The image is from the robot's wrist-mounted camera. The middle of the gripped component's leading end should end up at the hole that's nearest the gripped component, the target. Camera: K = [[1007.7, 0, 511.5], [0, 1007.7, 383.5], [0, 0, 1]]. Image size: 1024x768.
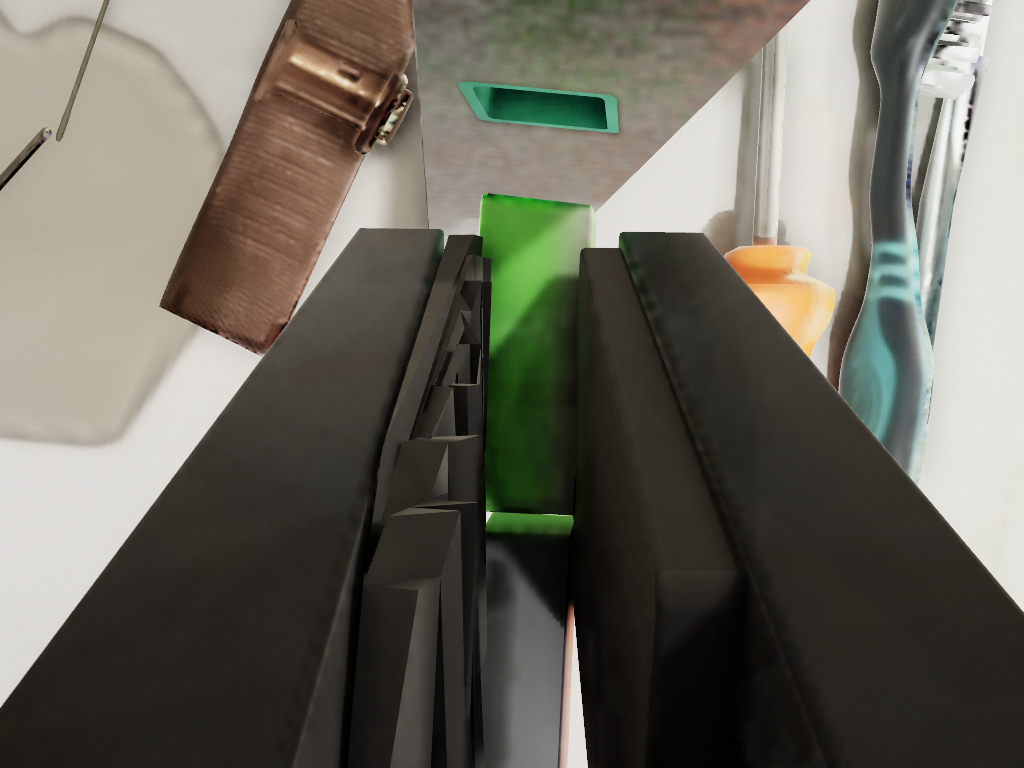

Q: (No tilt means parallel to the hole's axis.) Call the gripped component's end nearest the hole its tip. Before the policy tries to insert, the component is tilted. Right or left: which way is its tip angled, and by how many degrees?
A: Left, 2 degrees
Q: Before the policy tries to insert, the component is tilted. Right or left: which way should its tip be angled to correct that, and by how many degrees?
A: Right, 2 degrees
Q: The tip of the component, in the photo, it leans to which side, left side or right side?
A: left
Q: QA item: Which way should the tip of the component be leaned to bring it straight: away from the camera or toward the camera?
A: The tip should be leaned 5° toward the camera.
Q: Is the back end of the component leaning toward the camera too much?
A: Yes
